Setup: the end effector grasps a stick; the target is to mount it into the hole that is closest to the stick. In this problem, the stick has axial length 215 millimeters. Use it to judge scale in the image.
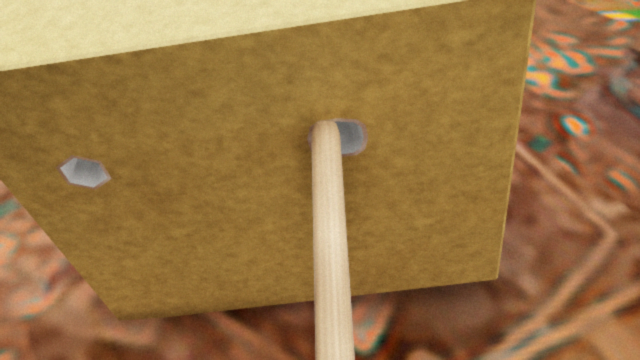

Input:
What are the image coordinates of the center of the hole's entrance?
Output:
[337, 138]

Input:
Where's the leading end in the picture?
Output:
[325, 128]

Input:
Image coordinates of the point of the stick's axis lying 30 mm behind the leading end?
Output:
[331, 267]

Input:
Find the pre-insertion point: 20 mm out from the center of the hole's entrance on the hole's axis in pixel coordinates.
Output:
[345, 224]

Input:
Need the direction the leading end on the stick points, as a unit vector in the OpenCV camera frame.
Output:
[-0.02, -0.75, 0.66]

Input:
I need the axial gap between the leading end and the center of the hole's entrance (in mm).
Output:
0.2 mm

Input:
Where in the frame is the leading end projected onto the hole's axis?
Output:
[337, 139]

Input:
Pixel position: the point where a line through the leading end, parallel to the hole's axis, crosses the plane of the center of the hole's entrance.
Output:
[325, 127]

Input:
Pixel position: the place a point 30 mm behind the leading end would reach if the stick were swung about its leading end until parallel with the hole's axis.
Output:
[335, 267]

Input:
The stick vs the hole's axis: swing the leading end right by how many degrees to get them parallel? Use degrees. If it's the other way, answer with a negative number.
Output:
-1.2

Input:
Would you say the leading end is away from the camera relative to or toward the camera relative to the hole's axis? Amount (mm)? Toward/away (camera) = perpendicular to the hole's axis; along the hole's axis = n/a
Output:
Toward, 3.1 mm

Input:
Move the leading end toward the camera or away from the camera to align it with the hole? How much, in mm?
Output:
Away, 3.1 mm

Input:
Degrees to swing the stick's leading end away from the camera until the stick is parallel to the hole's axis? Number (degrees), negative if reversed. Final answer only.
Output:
-0.5
